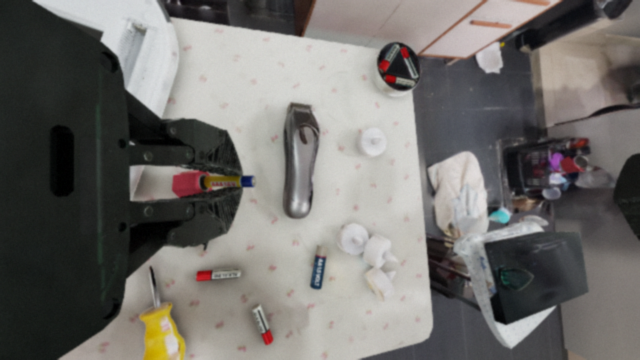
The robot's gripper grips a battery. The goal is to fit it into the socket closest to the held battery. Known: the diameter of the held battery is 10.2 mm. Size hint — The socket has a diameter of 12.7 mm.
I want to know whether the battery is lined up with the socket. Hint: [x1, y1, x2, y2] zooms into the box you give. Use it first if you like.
[170, 130, 270, 230]
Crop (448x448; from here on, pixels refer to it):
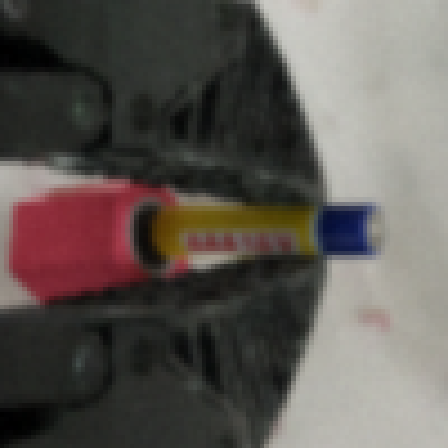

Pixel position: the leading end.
[167, 231]

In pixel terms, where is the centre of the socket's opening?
[154, 236]

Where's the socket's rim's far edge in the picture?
[175, 233]

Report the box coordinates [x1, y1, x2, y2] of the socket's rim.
[132, 203, 175, 269]

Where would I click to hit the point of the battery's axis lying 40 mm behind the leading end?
[358, 230]

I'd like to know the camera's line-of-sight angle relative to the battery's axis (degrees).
54°

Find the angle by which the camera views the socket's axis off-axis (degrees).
55°

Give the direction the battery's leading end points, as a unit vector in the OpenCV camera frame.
[-0.98, 0.01, 0.18]

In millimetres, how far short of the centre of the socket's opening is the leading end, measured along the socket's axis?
1.6 mm

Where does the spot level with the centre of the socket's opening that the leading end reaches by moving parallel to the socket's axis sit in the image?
[159, 232]

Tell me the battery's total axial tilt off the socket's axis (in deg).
7°
